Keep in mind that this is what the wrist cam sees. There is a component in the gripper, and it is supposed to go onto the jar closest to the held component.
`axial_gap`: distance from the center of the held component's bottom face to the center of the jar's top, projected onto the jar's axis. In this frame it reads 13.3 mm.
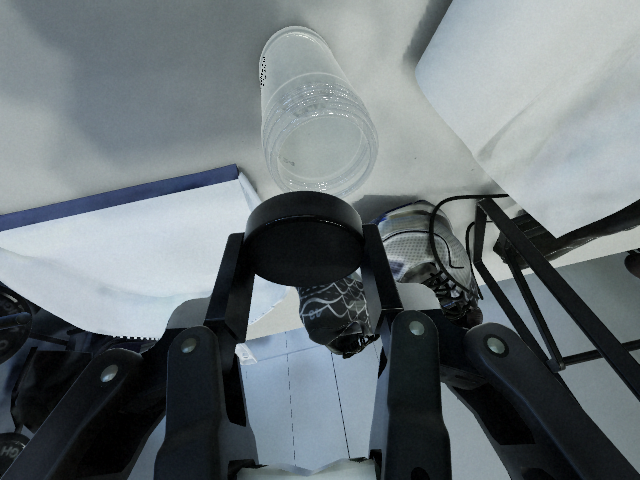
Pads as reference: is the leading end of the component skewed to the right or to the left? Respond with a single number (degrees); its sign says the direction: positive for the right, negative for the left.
0

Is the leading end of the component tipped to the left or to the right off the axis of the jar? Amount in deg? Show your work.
Leading end at (305, 234)
10 mm back along its center line: (305, 253)
If it were straight, that would be at (308, 253)
The difference has a component of 2.8 px to the left
At about 2.43 px/mm, that's 2.8 / 2.43 = 1.2 mm
Its tail end leans asin(1.2 / 10) = 7° that way, so its leading end points to the right
Answer: right, 7 degrees

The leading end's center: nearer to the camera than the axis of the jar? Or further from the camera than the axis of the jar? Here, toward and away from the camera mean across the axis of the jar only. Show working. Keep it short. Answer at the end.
Leading end at (305, 234), jar at (324, 165)
Gap along the axis ≈ 13.3 mm
Pushed straight on, it lands at (301, 213)
Its miss has a component of 40.5 px further from the camera
Scale that way ≈ 1.77 px/mm
Offset = 40.5 / 1.77 = 22.9 mm
Answer: further

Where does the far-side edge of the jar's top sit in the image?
(330, 204)

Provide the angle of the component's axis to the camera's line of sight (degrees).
51 degrees

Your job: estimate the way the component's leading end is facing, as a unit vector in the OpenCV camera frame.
[-0.05, -0.79, 0.62]

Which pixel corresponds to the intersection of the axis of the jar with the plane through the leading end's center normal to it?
(331, 187)
